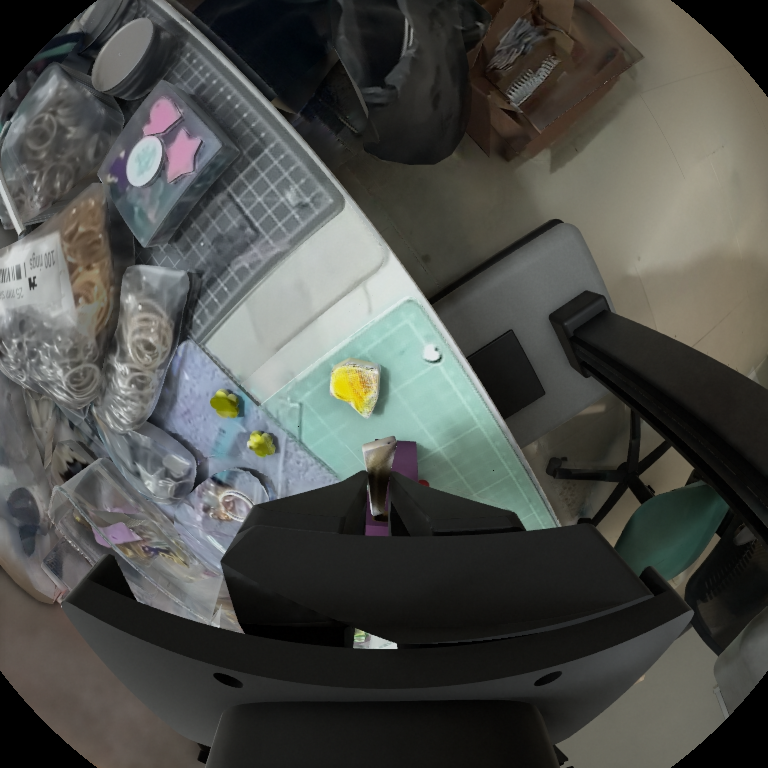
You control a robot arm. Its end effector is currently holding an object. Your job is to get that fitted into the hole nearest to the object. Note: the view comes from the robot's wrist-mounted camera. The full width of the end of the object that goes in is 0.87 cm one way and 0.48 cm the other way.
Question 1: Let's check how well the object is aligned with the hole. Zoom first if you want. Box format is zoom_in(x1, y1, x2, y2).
zoom_in(340, 450, 440, 550)
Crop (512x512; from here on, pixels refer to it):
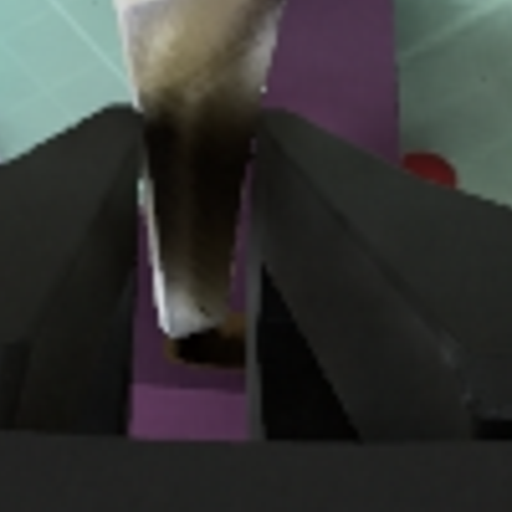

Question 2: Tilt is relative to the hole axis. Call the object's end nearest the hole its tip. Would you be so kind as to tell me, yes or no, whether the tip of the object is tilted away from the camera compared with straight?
Yes

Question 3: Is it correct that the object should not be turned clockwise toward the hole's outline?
No

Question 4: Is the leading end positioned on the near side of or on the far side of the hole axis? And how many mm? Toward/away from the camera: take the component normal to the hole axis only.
Near side, 1.8 mm

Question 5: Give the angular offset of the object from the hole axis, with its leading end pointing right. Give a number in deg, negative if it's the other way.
0

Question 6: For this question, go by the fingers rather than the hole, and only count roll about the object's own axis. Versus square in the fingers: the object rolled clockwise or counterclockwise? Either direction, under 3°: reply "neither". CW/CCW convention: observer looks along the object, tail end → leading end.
Counterclockwise

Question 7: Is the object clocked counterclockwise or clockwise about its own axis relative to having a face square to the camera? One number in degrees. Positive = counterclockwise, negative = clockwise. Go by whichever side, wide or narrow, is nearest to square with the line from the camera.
15
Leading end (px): (191, 316)
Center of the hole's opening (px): (231, 340)
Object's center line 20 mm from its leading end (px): (197, 167)
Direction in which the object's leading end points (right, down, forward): [-0.04, 0.86, 0.50]

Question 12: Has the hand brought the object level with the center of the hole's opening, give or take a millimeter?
No
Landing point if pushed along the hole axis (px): (189, 352)
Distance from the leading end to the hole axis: 4.1 mm
